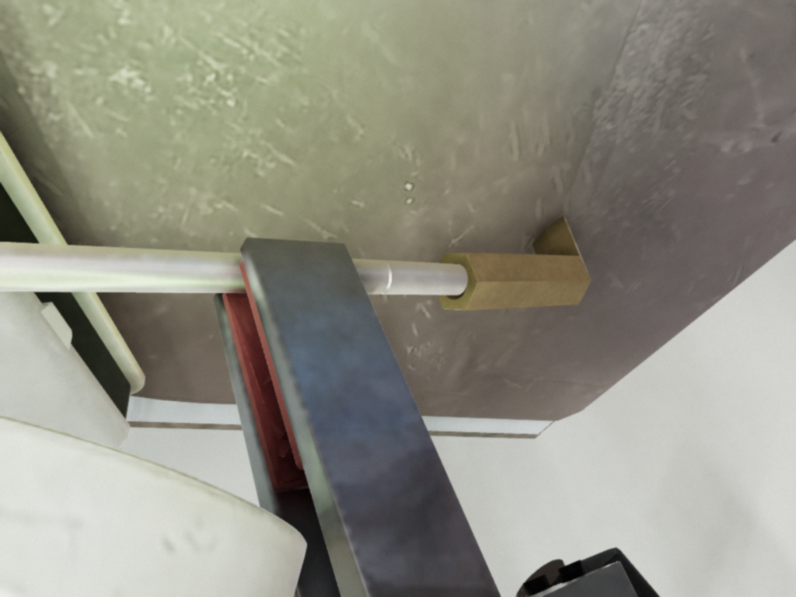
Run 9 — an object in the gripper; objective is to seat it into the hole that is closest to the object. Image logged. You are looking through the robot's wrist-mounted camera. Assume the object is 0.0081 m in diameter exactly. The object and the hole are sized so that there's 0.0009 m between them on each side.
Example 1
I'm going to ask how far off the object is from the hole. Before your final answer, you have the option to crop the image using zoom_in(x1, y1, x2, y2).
zoom_in(370, 200, 510, 340)
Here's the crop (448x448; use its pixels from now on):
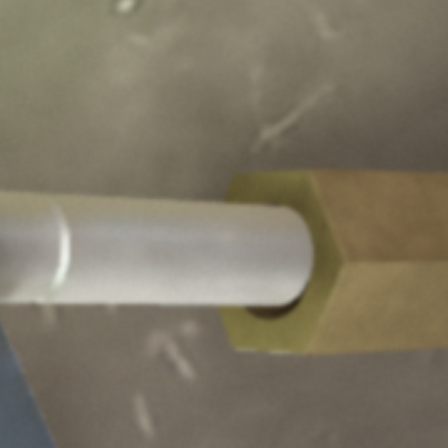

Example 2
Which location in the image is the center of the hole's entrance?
(268, 261)

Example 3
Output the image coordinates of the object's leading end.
(285, 255)

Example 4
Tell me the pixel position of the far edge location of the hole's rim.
(228, 261)

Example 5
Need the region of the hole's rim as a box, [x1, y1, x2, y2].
[228, 203, 310, 319]

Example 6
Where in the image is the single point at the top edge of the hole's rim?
(268, 202)

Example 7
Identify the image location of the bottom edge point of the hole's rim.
(269, 320)

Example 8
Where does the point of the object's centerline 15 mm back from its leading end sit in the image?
(141, 251)

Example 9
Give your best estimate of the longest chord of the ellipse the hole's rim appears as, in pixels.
117

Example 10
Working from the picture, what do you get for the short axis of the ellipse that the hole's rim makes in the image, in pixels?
82

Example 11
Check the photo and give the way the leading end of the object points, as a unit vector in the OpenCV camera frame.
[0.79, 0.00, 0.61]

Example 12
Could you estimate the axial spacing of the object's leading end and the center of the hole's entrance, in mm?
4

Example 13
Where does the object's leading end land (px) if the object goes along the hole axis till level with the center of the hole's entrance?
(321, 255)

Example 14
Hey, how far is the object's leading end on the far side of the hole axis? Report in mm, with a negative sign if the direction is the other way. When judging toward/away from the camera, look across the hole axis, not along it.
-6

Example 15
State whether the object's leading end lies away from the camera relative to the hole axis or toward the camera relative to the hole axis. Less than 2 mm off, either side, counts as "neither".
toward

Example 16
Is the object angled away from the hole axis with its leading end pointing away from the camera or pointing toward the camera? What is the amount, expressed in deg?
1 degree toward

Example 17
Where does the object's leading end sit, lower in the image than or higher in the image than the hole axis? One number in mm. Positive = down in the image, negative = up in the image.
0

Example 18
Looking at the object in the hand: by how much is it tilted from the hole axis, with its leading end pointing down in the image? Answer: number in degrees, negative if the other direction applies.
2
